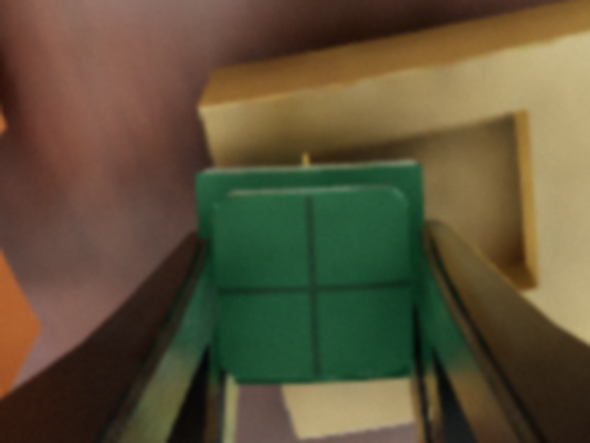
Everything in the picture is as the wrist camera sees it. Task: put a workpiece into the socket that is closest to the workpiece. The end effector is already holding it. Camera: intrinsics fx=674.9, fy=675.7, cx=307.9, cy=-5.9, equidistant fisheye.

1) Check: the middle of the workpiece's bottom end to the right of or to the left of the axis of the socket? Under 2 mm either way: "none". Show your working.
Leading end at (313, 266), socket at (430, 229)
Gap along the axis ≈ 10.8 mm
Pushed straight in, it lands at (312, 229)
Its miss has a component of 116.4 px left
Scale that way ≈ 6.03 px/mm
Offset = 116.4 / 6.03 = 19.3 mm
Answer: Left
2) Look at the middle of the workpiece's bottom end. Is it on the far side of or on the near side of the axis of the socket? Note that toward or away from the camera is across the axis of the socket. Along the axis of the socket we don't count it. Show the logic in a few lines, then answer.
Leading end at (313, 266), socket at (430, 229)
Gap along the axis ≈ 10.8 mm
Pushed straight in, it lands at (312, 229)
Its miss has a component of 20.6 px to the near side
Scale that way ≈ 4.99 px/mm
Offset = 20.6 / 4.99 = 4.1 mm
Answer: Near side
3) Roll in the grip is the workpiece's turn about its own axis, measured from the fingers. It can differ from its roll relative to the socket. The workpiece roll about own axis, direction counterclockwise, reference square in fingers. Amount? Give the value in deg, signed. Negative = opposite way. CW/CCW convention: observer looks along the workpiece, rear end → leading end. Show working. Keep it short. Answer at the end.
Across its leading end, its midline runs from (211, 268) to (416, 260)
Square in the fingers, that would run from (211, 269) to (416, 259)
So it's rolled about 1° clockwise
Answer: -1
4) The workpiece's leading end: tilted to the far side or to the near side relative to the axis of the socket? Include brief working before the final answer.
Leading end at (313, 266)
10 mm back along its center line: (313, 281)
If it were straight, that would be at (315, 306)
The difference has a component of 21.6 px to the near side
At about 5.66 px/mm, that's 21.6 / 5.66 = 3.8 mm
Its rear end leans asin(3.8 / 10) = 22° that way, so its leading end points to the far side
Answer: Far side
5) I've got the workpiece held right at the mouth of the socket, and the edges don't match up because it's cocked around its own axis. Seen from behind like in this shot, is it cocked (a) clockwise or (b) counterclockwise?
a
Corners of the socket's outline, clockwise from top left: (302, 154), (527, 108), (538, 287), (341, 329)
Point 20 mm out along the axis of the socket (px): (453, 300)
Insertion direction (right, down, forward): [-0.01, -0.21, 0.98]
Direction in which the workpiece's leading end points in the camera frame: [0.02, 0.19, 0.98]
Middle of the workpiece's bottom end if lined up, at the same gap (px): (442, 265)
